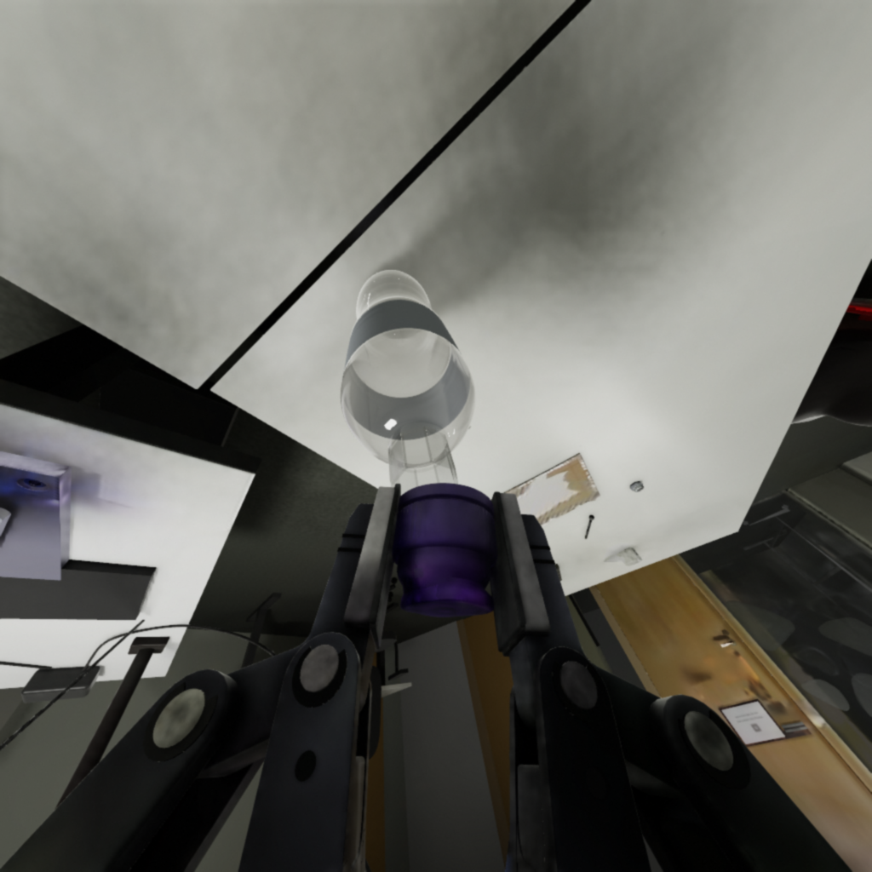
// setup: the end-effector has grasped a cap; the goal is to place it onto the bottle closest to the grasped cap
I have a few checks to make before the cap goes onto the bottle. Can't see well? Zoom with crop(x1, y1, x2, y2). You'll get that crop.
crop(330, 410, 580, 660)
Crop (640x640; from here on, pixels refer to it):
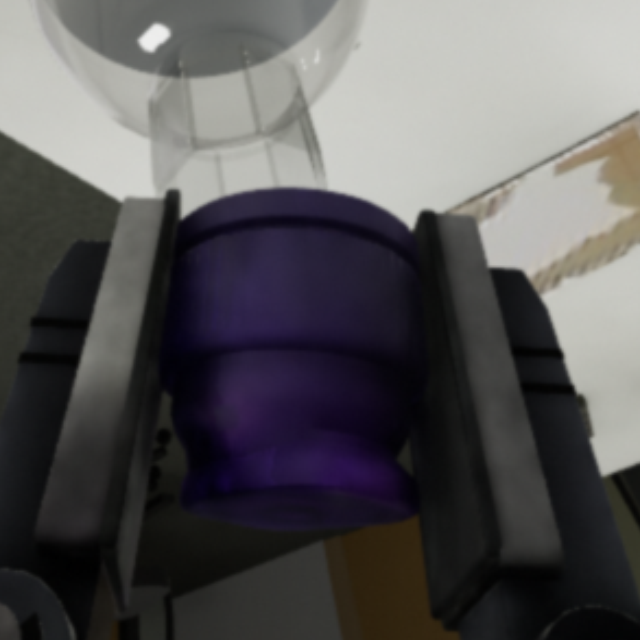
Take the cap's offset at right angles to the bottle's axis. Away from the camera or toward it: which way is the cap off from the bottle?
toward
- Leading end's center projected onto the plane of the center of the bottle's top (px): (273, 164)
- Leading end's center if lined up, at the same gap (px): (261, 279)
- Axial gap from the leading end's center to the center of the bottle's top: 15.1 mm
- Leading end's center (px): (293, 253)
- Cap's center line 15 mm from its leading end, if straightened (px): (320, 366)
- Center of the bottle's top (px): (245, 190)
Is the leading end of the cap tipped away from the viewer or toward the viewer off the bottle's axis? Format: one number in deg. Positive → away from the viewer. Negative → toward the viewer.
-4.3
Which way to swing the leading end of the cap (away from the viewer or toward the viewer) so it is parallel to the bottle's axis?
Away
